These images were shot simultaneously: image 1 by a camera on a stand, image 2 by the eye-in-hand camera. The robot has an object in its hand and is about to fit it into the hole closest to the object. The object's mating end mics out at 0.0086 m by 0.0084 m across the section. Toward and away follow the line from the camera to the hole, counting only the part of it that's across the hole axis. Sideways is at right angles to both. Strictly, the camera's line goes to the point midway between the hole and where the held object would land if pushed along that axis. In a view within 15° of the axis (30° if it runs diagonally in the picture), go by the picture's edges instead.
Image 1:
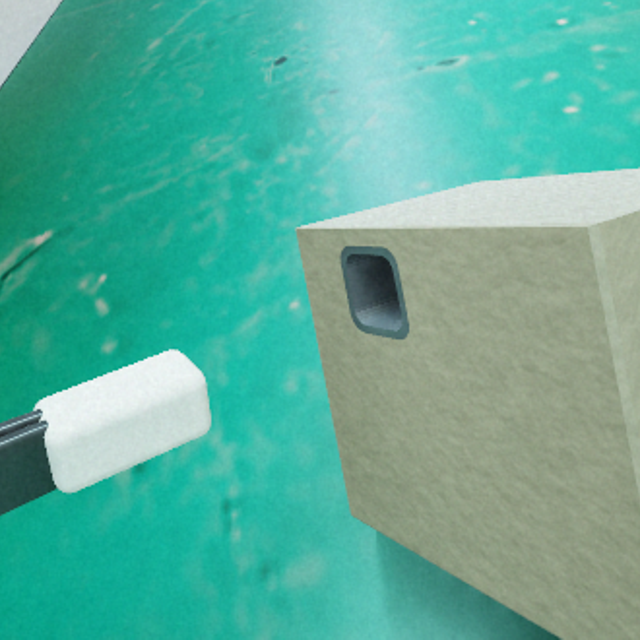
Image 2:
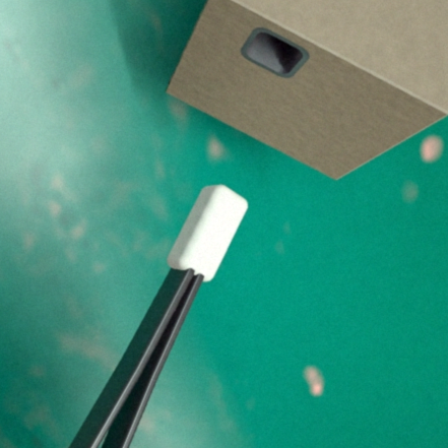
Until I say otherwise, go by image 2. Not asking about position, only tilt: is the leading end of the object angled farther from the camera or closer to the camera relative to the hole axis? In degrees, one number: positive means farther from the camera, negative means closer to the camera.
-4

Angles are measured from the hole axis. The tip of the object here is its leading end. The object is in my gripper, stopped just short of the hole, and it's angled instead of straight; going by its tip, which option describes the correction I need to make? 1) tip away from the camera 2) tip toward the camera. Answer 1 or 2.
1

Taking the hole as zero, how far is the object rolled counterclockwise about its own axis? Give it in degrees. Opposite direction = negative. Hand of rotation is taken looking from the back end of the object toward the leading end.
-17

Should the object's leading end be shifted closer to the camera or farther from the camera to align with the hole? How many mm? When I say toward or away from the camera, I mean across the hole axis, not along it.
4 mm closer

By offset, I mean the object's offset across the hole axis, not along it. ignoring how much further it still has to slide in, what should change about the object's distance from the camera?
make it closer

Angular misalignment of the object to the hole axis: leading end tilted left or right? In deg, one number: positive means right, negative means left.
2

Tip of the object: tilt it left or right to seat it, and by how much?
Left by 2°

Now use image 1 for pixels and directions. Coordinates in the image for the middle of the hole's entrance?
(372, 291)

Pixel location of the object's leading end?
(197, 387)

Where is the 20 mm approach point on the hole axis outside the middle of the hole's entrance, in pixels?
(252, 328)

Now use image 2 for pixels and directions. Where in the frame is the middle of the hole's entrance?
(273, 53)

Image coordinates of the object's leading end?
(227, 192)

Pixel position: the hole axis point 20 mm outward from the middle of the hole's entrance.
(236, 133)

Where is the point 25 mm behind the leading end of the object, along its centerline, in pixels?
(172, 300)

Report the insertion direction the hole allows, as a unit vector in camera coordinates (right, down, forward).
[0.42, -0.88, 0.21]

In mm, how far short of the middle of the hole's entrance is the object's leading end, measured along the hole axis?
31 mm

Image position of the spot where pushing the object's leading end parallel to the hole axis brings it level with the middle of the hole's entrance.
(283, 70)

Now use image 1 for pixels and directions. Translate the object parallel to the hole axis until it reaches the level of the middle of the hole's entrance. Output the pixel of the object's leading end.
(395, 319)

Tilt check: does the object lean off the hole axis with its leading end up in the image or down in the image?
Up

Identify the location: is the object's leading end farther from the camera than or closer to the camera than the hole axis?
Closer
